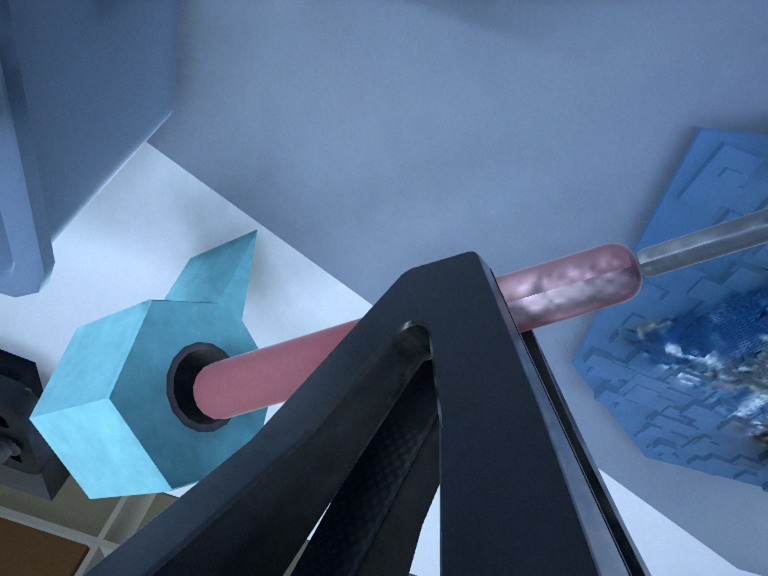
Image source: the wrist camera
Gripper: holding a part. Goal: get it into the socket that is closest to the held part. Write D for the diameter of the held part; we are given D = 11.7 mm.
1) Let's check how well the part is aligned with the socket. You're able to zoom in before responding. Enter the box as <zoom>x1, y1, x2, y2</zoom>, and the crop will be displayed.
<zoom>140, 310, 330, 500</zoom>
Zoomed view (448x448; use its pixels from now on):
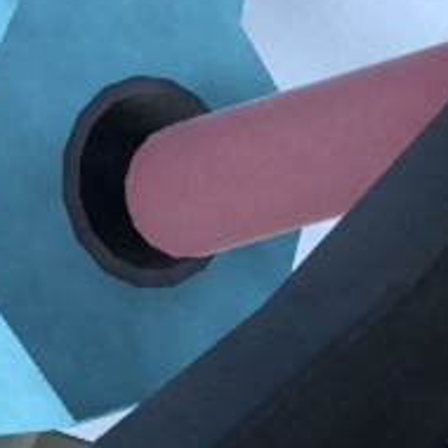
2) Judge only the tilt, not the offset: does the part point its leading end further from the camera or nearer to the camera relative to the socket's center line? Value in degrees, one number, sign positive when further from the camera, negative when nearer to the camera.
0
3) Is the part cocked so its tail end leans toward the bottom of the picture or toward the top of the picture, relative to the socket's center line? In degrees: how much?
Up, 3°
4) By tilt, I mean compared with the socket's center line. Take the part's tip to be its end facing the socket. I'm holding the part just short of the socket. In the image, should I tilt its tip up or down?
Up
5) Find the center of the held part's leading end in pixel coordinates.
[167, 196]
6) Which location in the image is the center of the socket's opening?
[155, 179]
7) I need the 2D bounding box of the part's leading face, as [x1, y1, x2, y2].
[115, 136, 215, 258]
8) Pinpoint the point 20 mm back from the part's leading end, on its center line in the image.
[330, 146]
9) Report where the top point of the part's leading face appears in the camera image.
[153, 136]
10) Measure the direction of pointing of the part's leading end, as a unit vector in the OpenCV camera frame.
[-0.82, 0.30, 0.48]
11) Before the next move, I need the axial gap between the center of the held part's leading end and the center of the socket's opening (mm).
1.4 mm
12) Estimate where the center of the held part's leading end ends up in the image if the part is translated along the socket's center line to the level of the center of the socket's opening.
[157, 198]
